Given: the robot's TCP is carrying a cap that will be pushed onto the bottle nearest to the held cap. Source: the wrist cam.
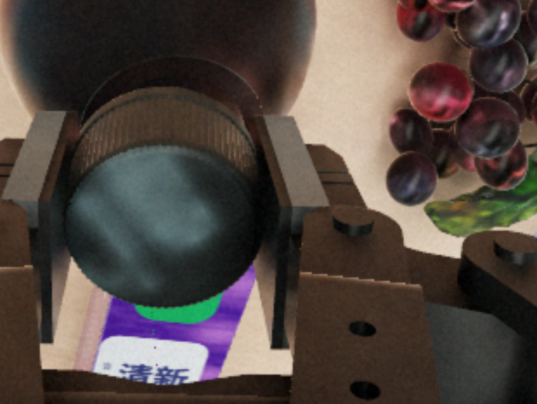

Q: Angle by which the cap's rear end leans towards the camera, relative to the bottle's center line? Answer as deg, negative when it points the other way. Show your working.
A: If it were straight, the cap would be seen about 39° from end-on
It's seen about 31° from end-on
Its rear end leans 39 - 31 = 8° nearer to the camera, so its leading end points further from the camera
So: 8
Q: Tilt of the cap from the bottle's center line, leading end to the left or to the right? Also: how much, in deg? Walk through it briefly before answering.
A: Leading end at (164, 170)
10 mm back along its center line: (163, 203)
If it were straight, that would be at (169, 210)
The difference has a component of 4.4 px to the left
At about 6.46 px/mm, that's 4.4 / 6.46 = 0.7 mm
Its rear end leans asin(0.7 / 10) = 4° that way, so its leading end points to the right
So: Right, 4 degrees
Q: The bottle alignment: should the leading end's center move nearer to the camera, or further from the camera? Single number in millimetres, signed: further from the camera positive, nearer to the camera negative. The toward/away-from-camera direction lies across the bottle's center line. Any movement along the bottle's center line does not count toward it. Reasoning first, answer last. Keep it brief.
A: Leading end at (164, 170), bottle at (172, 136)
Gap along the axis ≈ 9.1 mm
Pushed straight on, it lands at (159, 136)
Its miss has a component of 1.5 px nearer to the camera
Scale that way ≈ 4.63 px/mm
Offset = 1.5 / 4.63 = 0.3 mm
So: 0.3
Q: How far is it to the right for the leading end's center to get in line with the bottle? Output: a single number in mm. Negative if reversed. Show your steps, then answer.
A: Leading end at (164, 170), bottle at (172, 136)
Gap along the axis ≈ 9.1 mm
Pushed straight on, it lands at (159, 136)
Its miss has a component of 12.9 px to the left
Scale that way ≈ 5.8 px/mm
Offset = 12.9 / 5.8 = 2.2 mm
So: 2.2
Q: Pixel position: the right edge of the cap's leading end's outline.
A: (257, 161)
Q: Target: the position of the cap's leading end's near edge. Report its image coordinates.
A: (153, 86)
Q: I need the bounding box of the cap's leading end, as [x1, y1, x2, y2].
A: [70, 85, 258, 247]
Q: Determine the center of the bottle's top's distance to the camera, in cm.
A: 16.1 cm
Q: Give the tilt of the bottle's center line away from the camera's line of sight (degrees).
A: 37 degrees
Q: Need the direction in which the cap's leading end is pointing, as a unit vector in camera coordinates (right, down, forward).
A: [0.02, -0.43, 0.90]
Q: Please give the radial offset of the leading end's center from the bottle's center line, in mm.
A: 2.2 mm
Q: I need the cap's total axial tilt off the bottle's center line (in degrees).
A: 9 degrees
